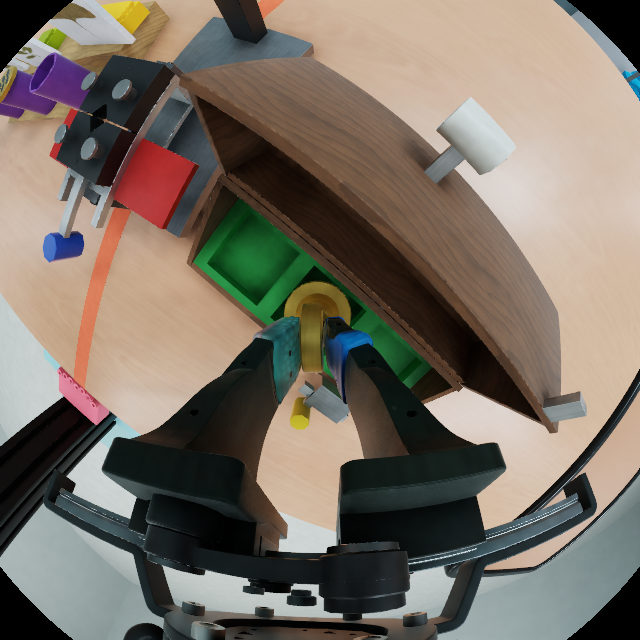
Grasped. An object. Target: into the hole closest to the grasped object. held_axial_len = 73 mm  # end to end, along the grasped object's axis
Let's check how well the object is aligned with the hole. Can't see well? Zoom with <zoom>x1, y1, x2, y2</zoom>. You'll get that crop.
<zoom>230, 230, 430, 430</zoom>
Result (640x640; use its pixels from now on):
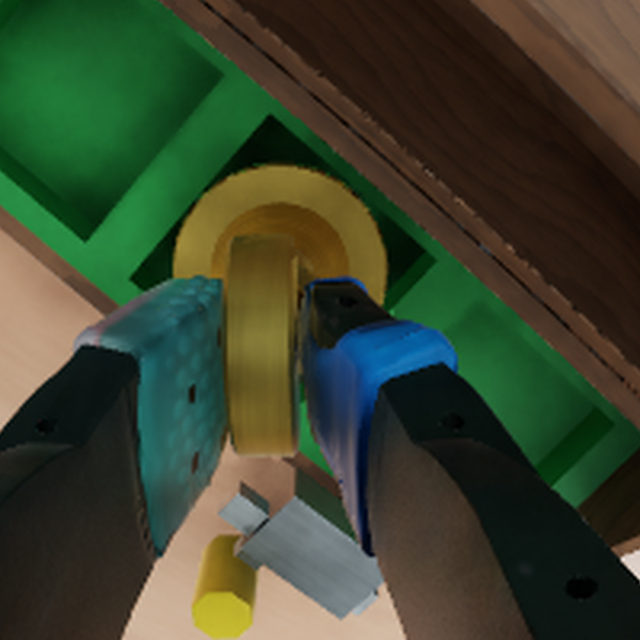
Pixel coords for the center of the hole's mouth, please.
(281, 269)
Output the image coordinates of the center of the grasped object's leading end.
(280, 266)
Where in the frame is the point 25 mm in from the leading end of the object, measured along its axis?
(275, 292)
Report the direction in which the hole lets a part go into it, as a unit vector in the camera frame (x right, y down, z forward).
[0.03, -0.28, 0.96]
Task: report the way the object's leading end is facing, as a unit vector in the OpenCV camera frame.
[0.03, -0.19, 0.98]
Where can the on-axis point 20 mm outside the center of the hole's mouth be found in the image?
(276, 299)
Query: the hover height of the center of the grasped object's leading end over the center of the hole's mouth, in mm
2.0
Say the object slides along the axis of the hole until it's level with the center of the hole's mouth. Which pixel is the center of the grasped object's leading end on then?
(281, 263)
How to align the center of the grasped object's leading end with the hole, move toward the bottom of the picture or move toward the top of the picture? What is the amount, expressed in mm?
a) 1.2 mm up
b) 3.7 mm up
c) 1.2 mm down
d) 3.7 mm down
c
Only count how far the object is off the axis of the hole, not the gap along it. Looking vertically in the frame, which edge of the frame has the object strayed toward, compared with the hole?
The top edge
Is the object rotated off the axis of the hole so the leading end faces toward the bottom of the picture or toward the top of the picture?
down
